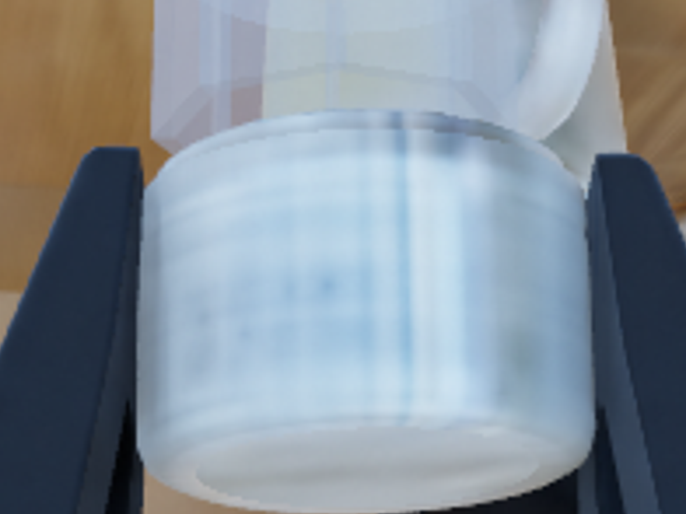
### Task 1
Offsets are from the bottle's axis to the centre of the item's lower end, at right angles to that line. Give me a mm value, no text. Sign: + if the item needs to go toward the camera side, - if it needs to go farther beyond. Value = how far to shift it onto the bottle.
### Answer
1.8

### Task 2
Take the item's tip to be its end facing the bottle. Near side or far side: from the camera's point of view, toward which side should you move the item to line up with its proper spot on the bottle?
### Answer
Near side

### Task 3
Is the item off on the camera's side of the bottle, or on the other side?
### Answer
the other side

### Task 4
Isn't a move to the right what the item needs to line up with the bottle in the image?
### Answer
No

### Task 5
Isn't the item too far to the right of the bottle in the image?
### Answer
Yes
